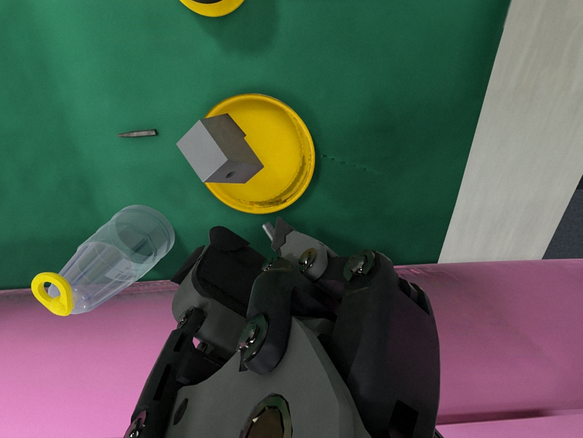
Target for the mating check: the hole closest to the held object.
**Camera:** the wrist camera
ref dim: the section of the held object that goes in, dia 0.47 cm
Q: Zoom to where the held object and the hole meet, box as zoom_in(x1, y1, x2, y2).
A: zoom_in(210, 140, 330, 260)
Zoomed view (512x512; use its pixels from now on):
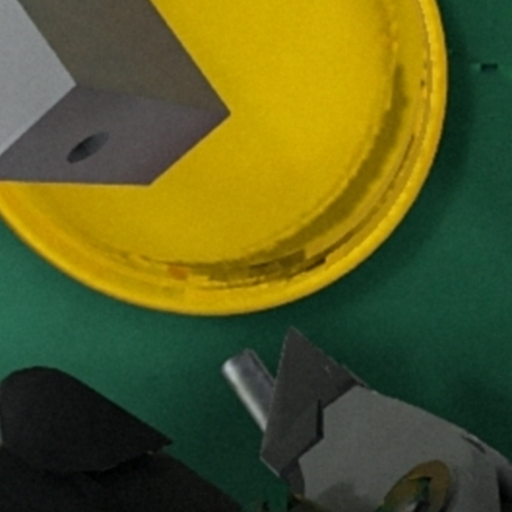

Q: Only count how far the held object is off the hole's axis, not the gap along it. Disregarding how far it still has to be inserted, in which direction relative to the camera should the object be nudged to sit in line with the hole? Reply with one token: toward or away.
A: away

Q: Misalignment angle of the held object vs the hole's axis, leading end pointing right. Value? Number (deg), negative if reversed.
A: 0
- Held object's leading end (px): (234, 357)
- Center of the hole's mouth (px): (88, 147)
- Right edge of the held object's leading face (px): (250, 346)
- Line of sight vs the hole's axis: 71 degrees
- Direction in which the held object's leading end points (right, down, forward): [-0.58, -0.81, 0.06]
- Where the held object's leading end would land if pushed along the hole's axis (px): (84, 144)
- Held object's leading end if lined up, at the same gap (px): (236, 358)
